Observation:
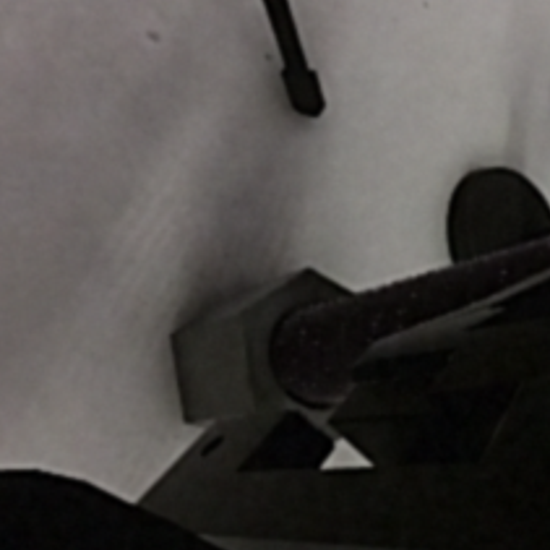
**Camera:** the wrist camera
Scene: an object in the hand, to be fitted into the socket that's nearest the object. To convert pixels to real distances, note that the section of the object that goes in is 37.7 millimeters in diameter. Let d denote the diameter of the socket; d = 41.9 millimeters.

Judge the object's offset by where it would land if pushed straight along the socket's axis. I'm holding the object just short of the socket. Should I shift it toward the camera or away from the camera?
I should shift it away from the camera.
